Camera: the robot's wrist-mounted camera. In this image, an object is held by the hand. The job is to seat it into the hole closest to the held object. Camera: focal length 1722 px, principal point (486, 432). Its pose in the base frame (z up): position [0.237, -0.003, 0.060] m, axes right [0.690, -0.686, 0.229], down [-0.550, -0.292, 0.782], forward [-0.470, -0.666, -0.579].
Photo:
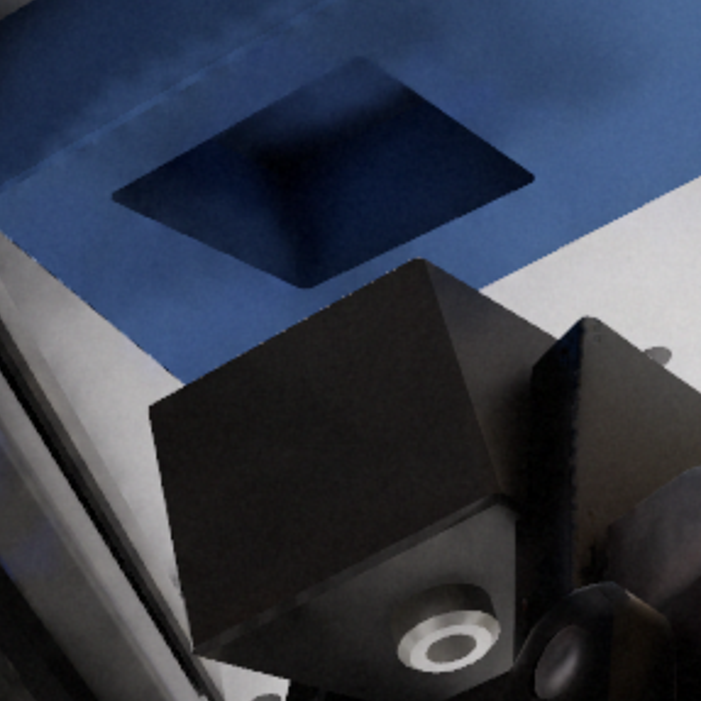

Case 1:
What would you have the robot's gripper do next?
Shift the object 1 mm farther from the camera. Then guide it straight in.
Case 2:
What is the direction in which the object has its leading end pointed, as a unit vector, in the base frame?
[-0.04, 0.00, -1.00]
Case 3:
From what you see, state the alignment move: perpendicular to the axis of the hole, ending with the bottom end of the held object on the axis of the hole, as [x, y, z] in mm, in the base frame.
[-0.6, -0.5, 0.0]
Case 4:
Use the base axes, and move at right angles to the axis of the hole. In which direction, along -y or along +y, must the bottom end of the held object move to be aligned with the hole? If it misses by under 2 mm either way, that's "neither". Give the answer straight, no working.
neither
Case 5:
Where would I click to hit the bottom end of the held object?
(380, 382)
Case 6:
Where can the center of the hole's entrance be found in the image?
(329, 187)
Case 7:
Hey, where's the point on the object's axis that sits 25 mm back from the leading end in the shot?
(451, 623)
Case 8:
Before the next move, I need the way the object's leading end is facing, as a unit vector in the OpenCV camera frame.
[-0.26, -0.76, 0.60]
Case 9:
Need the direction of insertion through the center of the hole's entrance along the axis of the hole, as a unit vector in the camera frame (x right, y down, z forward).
[-0.23, -0.78, 0.58]
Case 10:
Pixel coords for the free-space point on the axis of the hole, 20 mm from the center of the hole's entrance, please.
(370, 347)
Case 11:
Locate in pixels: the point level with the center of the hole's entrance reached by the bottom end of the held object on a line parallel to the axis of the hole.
(329, 181)
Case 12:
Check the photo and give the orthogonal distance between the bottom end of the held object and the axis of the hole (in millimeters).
1 mm
